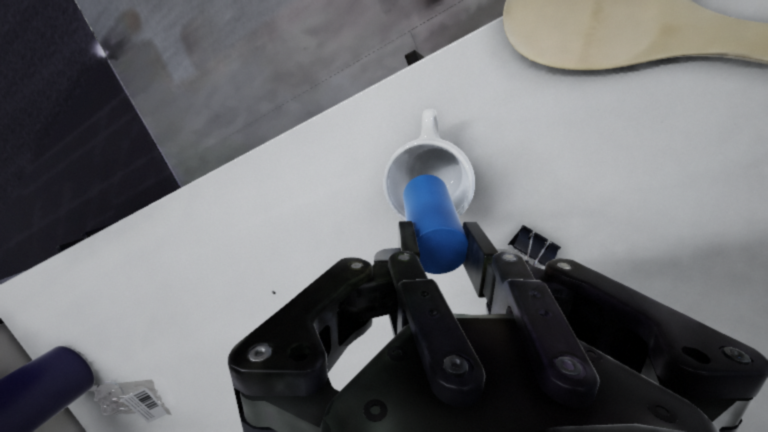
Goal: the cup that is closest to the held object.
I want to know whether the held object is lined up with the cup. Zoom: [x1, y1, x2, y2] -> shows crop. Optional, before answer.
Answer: [330, 80, 520, 270]
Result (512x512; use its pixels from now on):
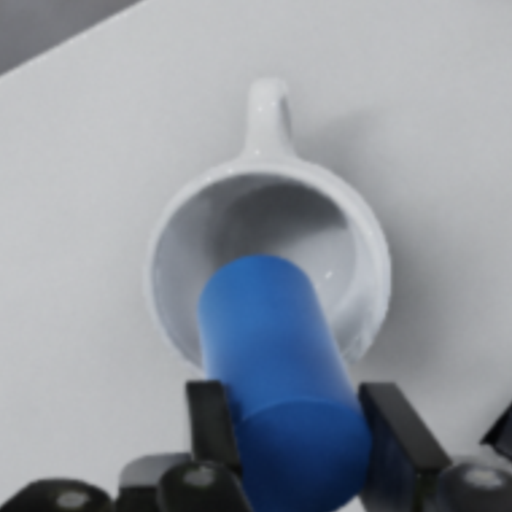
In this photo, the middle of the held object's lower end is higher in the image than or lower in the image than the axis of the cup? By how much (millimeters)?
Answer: Lower, 2.7 mm
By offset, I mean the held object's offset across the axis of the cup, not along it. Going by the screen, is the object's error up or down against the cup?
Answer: The error is down on the screen.
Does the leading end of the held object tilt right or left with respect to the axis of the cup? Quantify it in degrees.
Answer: Left, 17 deg
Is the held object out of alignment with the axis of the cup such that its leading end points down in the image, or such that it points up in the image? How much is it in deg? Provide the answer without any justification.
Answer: Up, 12 deg
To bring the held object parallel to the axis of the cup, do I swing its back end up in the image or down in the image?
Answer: Up
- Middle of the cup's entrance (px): [259, 287]
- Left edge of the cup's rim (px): [152, 279]
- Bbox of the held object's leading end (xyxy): [196, 253, 317, 360]
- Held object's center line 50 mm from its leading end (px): [287, 429]
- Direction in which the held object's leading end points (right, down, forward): [-0.01, -0.52, 0.85]
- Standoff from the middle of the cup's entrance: 10.4 mm
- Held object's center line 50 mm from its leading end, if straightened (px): [212, 378]
